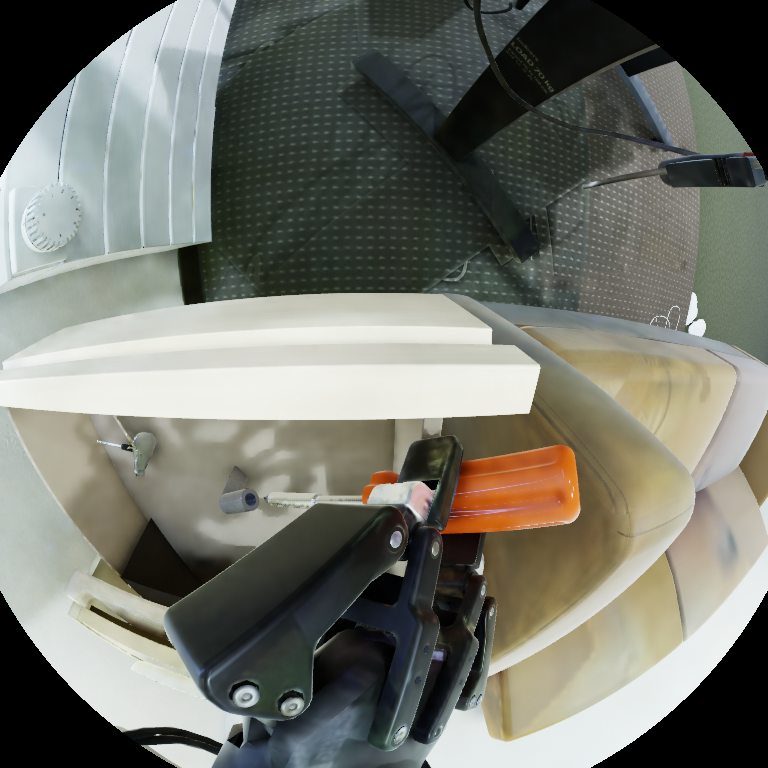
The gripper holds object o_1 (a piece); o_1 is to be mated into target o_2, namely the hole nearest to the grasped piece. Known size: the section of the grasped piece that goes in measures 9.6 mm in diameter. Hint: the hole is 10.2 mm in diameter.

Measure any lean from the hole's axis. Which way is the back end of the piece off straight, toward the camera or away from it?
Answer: Toward the camera, by 10°.
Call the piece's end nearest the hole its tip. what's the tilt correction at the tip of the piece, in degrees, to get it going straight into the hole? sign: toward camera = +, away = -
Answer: +10°
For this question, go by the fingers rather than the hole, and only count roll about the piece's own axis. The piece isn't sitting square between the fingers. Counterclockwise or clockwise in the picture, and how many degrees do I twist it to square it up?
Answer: Counterclockwise, 25°
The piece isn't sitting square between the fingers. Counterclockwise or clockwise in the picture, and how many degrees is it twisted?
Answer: Clockwise, 25°
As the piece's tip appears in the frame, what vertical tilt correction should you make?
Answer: Tip tilted down
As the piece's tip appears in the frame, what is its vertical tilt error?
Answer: Tip tilted up
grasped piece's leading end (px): (263, 498)
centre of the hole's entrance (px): (250, 499)
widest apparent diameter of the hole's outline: 14 px
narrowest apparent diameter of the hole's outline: 10 px
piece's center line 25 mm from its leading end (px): (283, 499)
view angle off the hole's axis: 37 degrees
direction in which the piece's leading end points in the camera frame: [-0.80, 0.24, 0.55]
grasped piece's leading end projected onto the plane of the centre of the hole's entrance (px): (249, 501)
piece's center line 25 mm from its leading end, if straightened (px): (287, 493)
